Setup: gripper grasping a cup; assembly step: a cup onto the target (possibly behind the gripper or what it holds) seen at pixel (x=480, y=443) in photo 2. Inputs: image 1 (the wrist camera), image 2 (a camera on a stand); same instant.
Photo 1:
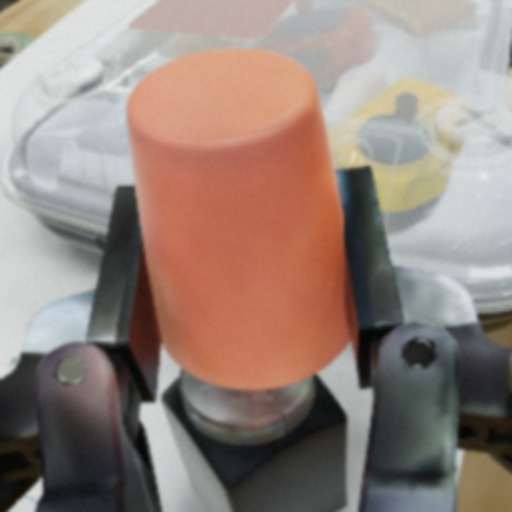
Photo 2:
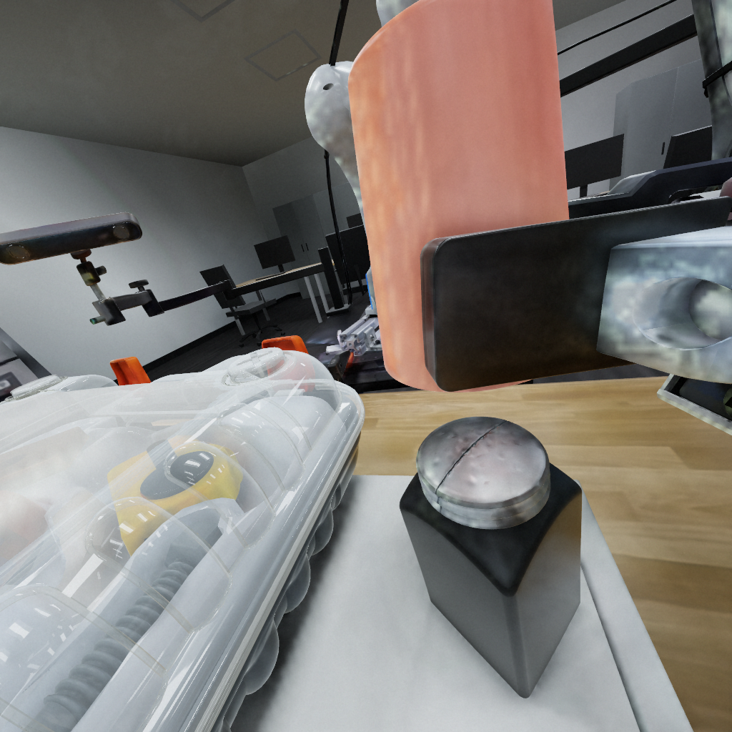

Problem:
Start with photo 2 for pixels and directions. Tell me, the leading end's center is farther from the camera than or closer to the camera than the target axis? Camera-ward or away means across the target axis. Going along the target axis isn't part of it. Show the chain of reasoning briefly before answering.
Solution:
Photo 2: leading end at [470, 346], target at [480, 443]
Photo 1: leading end at [256, 310], target at [243, 370]
Let g be the gap along the axis, d the offset away from photo 2's camera, and s the offset to the right in photo 2
s ≈ 0.3 mm
In photo 2 it looks 21.7 mm out along the axis: 0.76 g + 0.65 d = 21.7
In photo 1 it looks 11.8 mm out along the axis: 0.59 g - 0.38 d - 0.71 s = 11.8
Solving: g = 23.9 mm, d = 5.5 mm
Final answer: Farther
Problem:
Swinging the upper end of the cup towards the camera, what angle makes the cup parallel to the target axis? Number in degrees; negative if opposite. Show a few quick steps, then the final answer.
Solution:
If it were straight, the cup would be seen about 67° from end-on
It's seen about 65° from end-on
Its upper end leans 67 - 65 = 2° closer to the camera, so its leading end points farther from the camera
Final answer: -2
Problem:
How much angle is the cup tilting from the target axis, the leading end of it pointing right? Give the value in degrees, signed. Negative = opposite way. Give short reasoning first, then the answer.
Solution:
Leading end at [470, 346]
50 mm back along its center line: [440, 63]
If it were straight, that would be at [439, 66]
The difference has a component of 0.9 px right
At about 6.9 px/mm, that's 0.9 / 6.9 = 0.1 mm
Its upper end leans asin(0.1 / 50) = 0° that way
Final answer: 0
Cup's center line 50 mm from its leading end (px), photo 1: [221, 100]
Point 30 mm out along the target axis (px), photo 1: [228, 284]
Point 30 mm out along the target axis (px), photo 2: [467, 329]
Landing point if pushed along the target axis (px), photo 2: [480, 429]
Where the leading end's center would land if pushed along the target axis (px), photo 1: [266, 376]
